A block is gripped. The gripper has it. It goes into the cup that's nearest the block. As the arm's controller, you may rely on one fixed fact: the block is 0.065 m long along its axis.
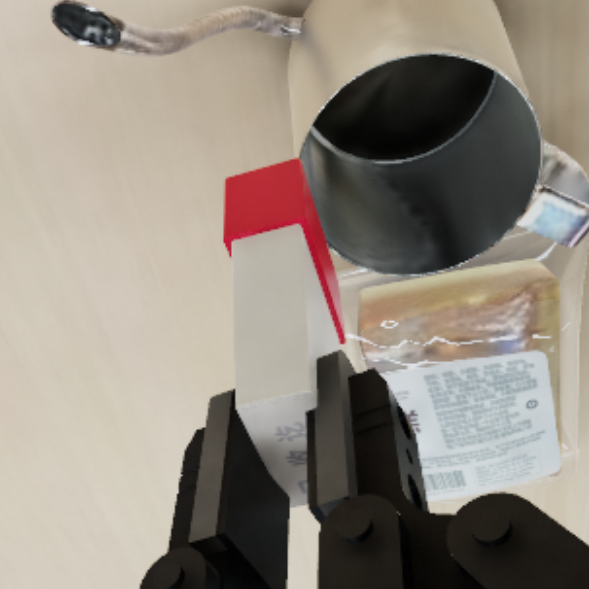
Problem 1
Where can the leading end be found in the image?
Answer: x=284, y=233
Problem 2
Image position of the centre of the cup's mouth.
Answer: x=417, y=174
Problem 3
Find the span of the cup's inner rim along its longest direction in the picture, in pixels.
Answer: 246
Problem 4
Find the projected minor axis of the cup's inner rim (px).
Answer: 212
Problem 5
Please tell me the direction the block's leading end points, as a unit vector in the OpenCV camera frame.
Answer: [0.00, -0.74, 0.67]
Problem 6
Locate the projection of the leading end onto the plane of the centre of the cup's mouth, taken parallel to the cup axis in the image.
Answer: x=287, y=175
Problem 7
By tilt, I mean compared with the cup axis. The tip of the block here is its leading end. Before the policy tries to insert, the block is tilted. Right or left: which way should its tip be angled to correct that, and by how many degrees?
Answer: Right, 3 degrees
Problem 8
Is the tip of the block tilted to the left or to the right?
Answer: The tip is tilted to the left.
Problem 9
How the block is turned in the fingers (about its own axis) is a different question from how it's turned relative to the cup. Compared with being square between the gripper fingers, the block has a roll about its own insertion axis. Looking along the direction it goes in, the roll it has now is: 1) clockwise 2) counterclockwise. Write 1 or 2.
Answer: 1
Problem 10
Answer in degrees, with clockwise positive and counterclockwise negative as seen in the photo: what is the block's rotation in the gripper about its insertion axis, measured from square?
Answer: +11°
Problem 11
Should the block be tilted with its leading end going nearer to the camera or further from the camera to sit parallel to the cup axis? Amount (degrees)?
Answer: 8° further
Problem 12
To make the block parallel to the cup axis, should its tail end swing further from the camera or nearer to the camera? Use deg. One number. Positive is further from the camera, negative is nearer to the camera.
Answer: -8
